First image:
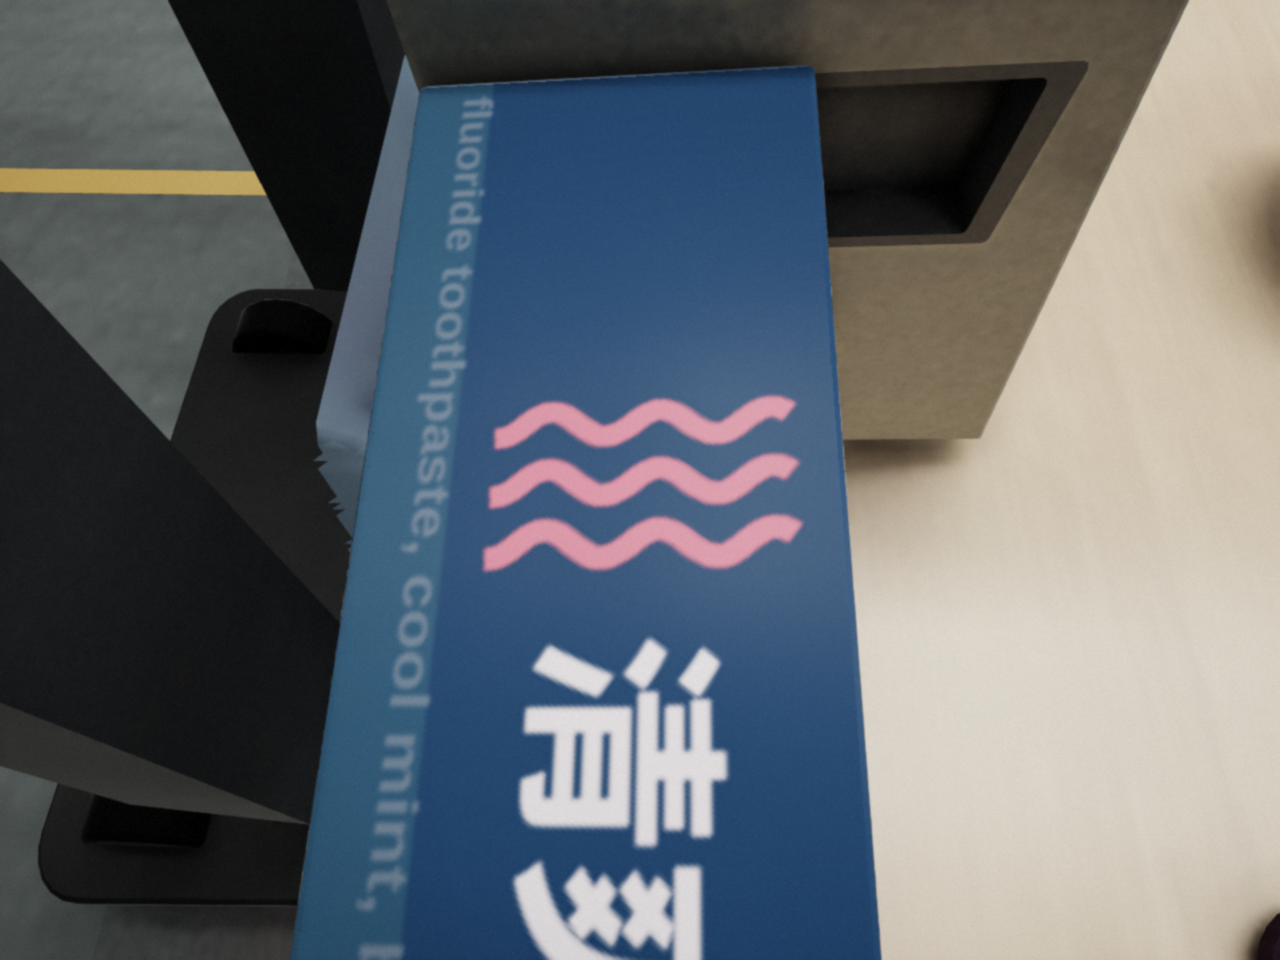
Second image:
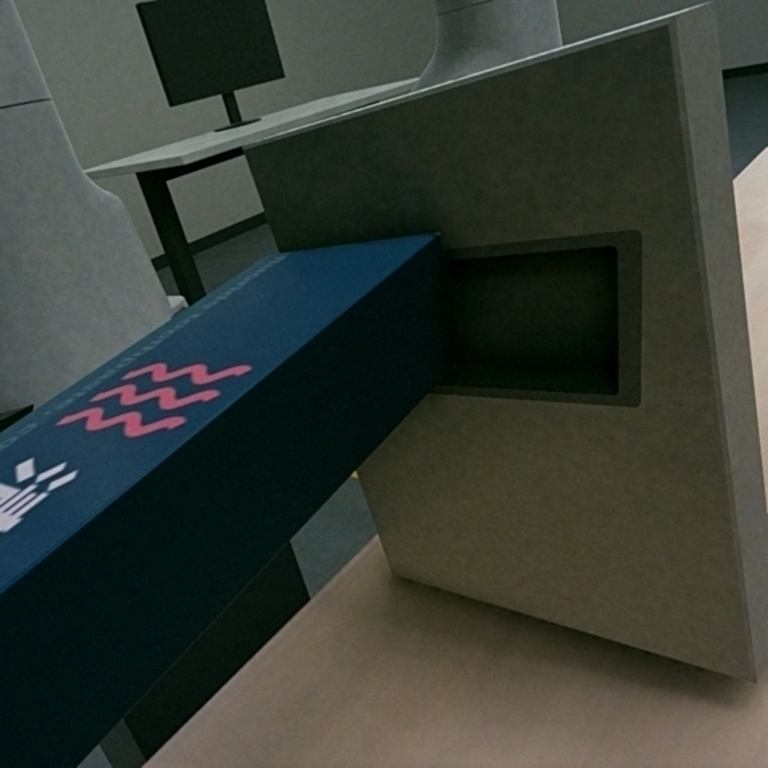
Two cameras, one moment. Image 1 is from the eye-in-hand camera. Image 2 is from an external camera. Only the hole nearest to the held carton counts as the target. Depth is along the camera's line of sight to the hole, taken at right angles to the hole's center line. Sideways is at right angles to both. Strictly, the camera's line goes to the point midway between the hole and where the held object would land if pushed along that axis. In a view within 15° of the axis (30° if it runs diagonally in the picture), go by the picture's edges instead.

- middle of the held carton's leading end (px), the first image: [609, 152]
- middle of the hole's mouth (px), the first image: [821, 169]
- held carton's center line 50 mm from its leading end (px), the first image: [593, 466]
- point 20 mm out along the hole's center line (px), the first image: [828, 271]
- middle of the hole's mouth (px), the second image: [491, 326]
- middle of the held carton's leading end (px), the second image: [360, 301]
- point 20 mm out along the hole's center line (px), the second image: [435, 370]
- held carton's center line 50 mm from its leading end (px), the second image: [194, 429]
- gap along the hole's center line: 3.3 mm
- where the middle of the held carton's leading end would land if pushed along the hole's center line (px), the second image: [369, 296]
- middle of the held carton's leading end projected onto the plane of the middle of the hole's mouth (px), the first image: [610, 136]
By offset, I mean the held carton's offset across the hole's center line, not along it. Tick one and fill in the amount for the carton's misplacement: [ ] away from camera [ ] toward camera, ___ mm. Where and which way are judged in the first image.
Toward camera, 7.2 mm
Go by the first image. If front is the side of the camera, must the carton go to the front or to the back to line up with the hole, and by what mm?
To the back, 7.2 mm.
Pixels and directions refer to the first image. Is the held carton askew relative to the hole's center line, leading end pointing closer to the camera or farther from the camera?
closer
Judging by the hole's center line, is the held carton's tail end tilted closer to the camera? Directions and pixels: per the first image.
no
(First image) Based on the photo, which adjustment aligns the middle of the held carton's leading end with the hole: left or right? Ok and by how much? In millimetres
right, 31.3 mm
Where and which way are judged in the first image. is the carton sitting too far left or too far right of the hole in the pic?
too far left
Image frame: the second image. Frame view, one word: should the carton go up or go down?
down
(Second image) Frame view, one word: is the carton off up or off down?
up
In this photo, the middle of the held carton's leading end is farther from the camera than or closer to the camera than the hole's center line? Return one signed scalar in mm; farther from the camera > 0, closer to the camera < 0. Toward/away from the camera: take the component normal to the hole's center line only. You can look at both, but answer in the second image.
25.1
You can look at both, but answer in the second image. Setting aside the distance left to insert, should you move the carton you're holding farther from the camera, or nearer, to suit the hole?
Nearer
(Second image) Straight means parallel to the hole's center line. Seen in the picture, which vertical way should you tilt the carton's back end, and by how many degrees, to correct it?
Up, 5°
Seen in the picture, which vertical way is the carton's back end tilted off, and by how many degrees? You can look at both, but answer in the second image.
Down, 5°
